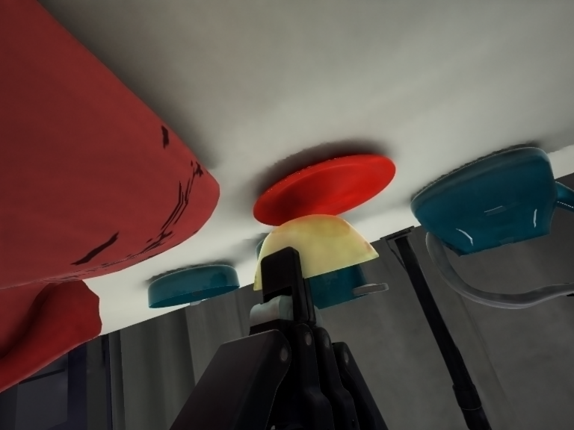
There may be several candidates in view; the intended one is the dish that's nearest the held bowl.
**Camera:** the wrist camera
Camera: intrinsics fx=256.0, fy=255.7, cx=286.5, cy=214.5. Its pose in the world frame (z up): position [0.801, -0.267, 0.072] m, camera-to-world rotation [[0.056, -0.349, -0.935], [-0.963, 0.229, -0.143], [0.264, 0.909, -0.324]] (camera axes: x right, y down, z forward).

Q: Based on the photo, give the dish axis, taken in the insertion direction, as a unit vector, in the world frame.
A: [0.00, 0.00, -1.00]
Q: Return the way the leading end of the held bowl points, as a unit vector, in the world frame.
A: [0.11, 0.00, -0.99]
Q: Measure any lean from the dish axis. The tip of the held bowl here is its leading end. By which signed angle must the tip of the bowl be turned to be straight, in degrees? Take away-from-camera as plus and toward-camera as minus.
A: +6°
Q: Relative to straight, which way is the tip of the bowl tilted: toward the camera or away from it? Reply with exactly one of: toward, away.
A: toward
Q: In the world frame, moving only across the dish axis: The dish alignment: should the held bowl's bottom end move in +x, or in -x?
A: +x
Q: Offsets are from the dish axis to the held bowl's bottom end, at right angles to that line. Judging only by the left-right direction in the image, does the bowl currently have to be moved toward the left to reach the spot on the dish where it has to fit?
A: No
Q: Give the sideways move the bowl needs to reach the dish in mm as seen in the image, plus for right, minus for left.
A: +18.9 mm
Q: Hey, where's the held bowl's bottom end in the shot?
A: (300,221)
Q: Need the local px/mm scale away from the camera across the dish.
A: 0.5
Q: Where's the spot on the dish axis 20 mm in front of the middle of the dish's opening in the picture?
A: (331,225)
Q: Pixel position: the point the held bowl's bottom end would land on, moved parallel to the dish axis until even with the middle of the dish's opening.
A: (295,206)
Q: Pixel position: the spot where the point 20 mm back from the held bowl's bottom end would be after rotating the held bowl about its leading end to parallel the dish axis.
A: (308,249)
